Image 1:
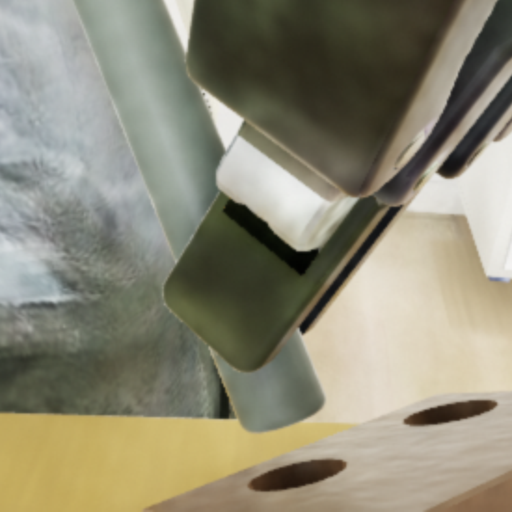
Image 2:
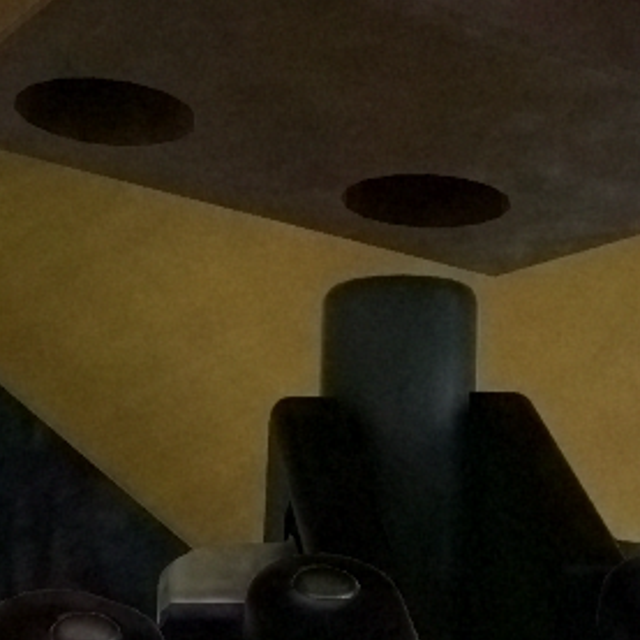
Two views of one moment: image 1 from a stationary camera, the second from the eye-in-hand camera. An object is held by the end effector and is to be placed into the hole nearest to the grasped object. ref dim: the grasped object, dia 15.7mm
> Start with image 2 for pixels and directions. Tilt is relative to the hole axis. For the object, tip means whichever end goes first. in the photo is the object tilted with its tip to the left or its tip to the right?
left

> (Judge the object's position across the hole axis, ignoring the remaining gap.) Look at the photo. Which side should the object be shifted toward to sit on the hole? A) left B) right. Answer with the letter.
B

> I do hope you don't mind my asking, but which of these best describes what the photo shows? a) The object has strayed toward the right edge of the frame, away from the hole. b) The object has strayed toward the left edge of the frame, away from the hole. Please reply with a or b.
b

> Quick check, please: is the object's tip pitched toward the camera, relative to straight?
Yes

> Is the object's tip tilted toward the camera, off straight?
Yes.
